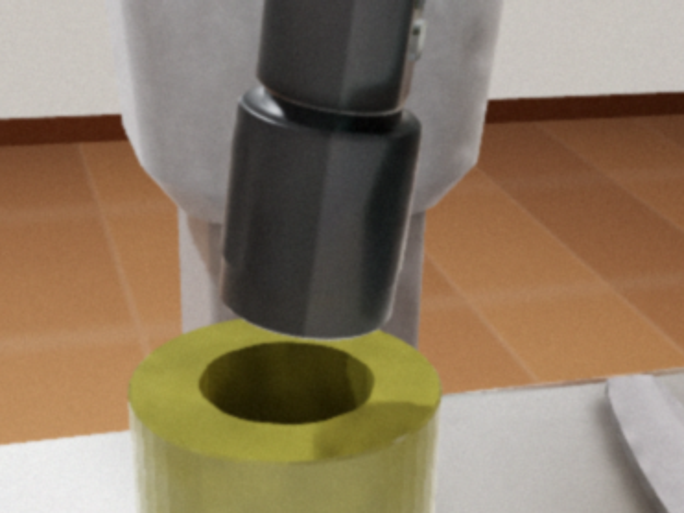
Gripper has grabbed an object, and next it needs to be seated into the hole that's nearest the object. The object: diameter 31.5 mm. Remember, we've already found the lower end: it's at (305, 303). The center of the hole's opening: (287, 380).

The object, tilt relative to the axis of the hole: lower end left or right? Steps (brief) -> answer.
Lower end at (305, 303)
30 mm back along its center line: (328, 140)
If it were straight, that would be at (307, 139)
The difference has a component of 21.1 px right
At about 6.04 px/mm, that's 21.1 / 6.04 = 3.5 mm
Its tail end leans asin(3.5 / 30) = 7° that way, so its lower end points left
Answer: left

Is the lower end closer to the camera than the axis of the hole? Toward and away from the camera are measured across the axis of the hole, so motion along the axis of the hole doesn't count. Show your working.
Lower end at (305, 303), hole at (287, 380)
Gap along the axis ≈ 20.5 mm
Pushed straight in, it lands at (304, 404)
Its miss has a component of 23.9 px closer to the camera
Scale that way ≈ 2.57 px/mm
Offset = 23.9 / 2.57 = 9.3 mm
Answer: yes
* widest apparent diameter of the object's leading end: 173 px
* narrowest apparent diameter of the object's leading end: 69 px
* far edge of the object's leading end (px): (305, 270)
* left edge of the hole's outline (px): (198, 380)
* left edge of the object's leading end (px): (218, 293)
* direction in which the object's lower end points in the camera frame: [-0.18, 0.89, 0.42]
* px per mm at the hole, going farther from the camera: 2.5
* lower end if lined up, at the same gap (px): (287, 282)
